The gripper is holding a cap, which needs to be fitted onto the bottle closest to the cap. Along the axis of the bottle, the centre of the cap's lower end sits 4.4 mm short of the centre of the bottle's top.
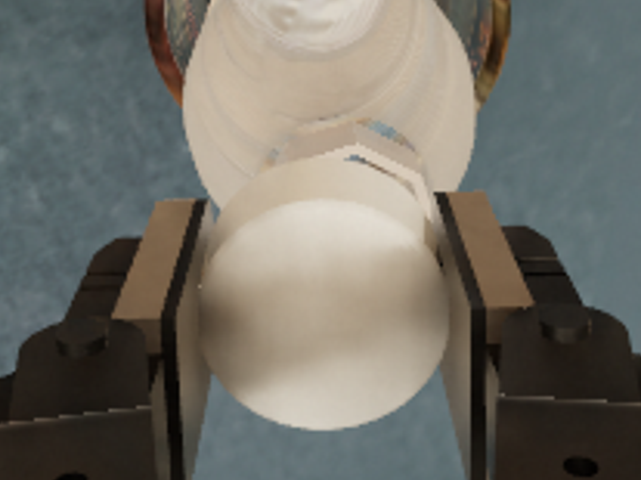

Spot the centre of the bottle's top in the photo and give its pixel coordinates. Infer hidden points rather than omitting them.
(348, 234)
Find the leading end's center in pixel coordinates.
(322, 267)
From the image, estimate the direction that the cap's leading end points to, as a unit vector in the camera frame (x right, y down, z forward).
[-0.01, -0.26, 0.97]
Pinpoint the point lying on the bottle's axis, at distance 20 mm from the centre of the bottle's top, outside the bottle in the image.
(357, 298)
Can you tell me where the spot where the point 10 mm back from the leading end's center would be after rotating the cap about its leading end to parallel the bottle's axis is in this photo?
(325, 300)
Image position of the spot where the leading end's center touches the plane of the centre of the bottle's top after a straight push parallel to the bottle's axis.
(321, 253)
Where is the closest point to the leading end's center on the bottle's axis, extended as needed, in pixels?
(349, 247)
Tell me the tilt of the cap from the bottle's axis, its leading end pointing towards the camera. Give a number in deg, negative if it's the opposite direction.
3
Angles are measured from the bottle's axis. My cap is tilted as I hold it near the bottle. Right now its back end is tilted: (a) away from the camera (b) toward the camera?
a
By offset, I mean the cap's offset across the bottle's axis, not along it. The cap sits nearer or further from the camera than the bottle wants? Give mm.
Further, 2 mm.
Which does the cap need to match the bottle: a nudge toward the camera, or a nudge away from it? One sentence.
It needs a nudge toward the camera.
